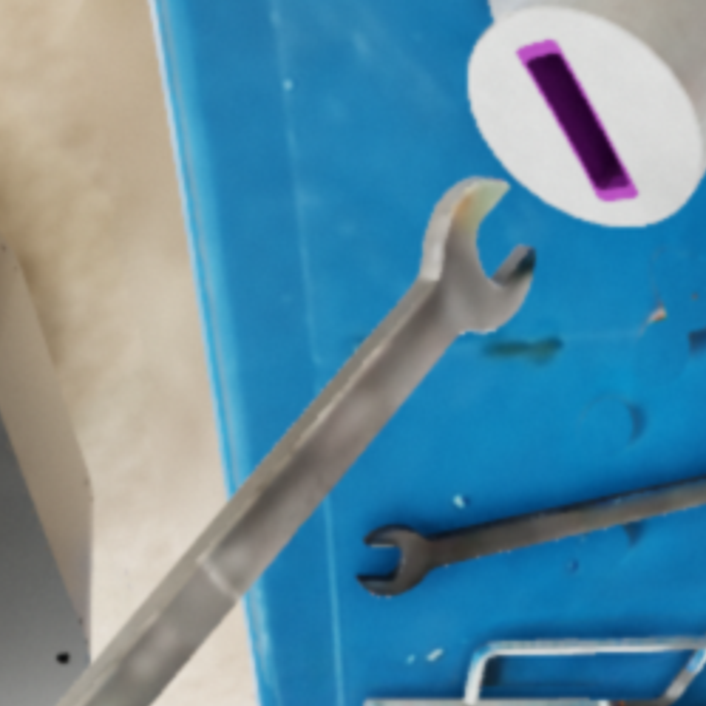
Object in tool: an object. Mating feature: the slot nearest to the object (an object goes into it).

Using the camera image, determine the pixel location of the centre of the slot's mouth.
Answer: [579, 123]

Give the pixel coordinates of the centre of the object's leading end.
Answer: [515, 216]

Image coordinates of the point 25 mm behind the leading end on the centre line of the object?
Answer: [444, 300]

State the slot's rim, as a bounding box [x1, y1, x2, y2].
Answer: [523, 51, 631, 190]

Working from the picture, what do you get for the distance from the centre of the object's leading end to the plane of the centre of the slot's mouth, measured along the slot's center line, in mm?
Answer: 29.7

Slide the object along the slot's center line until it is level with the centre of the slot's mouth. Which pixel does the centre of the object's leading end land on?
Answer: [579, 137]

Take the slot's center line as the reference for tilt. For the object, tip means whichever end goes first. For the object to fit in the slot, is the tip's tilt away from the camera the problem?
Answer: No

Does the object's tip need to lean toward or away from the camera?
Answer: It needs to lean away from the camera.

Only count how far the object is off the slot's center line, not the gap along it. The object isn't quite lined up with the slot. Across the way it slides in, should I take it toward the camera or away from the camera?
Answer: toward

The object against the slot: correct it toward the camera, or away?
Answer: toward the camera

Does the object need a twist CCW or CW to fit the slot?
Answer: It needs a 12° twist CCW.

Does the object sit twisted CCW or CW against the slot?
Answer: It sits twisted 12° CW.
